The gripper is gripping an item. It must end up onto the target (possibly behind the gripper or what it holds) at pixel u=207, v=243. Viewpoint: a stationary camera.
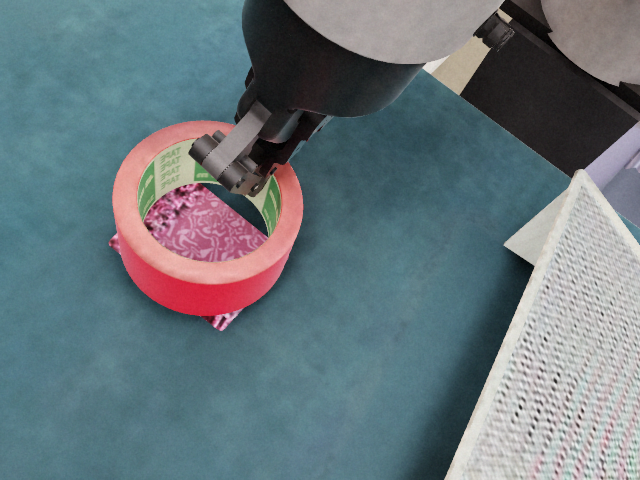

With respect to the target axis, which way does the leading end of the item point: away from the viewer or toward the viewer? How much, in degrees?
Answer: 0°
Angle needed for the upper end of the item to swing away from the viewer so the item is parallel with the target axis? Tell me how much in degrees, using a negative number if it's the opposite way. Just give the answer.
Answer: 0
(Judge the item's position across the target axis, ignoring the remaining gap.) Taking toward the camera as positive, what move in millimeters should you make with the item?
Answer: 2.5 mm
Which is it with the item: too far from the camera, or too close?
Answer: Too far from the camera, 2.5 mm.
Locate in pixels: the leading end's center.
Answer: (206, 237)
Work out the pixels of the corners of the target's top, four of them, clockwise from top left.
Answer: (118, 230), (186, 171), (291, 256), (231, 322)
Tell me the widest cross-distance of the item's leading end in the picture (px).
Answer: 169
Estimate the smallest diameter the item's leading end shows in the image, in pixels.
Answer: 149
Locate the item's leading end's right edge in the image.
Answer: (287, 249)
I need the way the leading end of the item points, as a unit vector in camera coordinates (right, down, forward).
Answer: [-0.22, 0.44, 0.87]
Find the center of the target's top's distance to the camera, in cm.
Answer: 37.6 cm
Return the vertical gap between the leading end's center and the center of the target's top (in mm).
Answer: 3.2
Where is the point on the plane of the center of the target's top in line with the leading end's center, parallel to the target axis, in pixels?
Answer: (205, 239)
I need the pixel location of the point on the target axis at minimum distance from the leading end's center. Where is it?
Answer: (207, 241)
